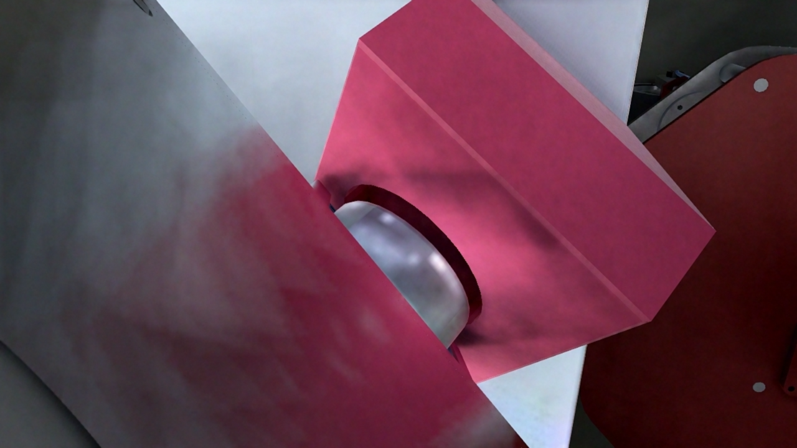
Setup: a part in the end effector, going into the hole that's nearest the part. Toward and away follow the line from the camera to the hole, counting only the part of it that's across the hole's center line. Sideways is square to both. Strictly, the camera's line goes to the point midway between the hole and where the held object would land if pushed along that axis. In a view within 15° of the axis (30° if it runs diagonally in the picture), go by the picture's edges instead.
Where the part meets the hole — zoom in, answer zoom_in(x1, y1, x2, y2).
zoom_in(320, 170, 560, 410)
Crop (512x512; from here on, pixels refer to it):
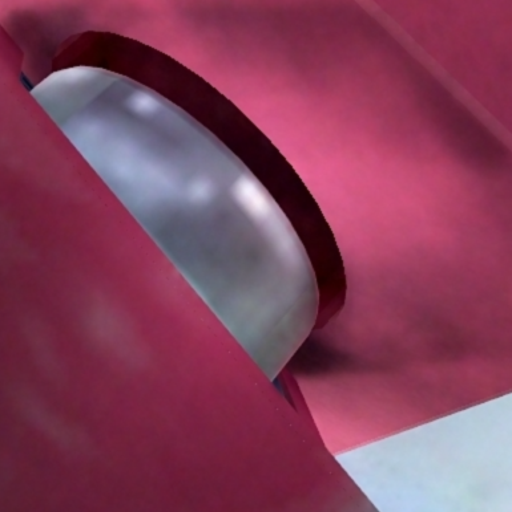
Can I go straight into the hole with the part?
Not yet. Shift the part 3.0 mm closer to the camera. Then slide it straight in.
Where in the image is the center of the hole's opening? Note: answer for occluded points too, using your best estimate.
[190, 186]
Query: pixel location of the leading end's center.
[179, 201]
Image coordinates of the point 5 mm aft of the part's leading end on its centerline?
[153, 228]
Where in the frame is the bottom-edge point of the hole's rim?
[326, 326]
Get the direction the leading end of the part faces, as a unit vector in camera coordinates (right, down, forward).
[0.65, -0.63, 0.42]
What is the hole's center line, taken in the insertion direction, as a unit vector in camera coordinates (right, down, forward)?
[0.66, -0.62, 0.43]
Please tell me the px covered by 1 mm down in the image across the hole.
8.2
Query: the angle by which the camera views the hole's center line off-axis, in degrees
66°
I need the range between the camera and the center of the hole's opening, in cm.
16.6 cm
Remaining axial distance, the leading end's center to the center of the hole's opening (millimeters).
1.1 mm
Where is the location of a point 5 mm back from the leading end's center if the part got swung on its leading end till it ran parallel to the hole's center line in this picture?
[152, 228]
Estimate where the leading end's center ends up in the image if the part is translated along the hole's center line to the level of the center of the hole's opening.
[185, 196]
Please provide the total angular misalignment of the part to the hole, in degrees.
1°
